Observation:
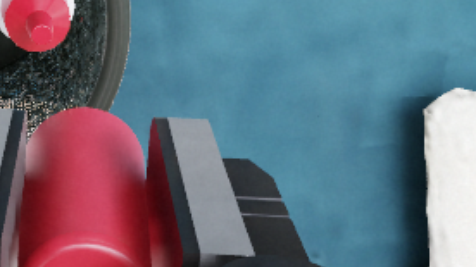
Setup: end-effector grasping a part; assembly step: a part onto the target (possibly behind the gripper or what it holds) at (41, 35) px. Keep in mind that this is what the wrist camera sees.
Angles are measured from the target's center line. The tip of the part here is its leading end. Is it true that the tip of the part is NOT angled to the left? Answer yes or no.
yes
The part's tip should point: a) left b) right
a
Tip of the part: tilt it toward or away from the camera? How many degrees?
Toward, 4°
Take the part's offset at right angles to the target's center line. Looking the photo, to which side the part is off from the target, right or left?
Right
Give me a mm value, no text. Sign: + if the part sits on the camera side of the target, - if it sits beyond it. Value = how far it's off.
-11.3
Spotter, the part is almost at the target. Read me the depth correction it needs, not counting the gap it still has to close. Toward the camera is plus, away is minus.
+11.3 mm
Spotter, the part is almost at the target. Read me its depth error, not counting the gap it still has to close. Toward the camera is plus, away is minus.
-11.3 mm
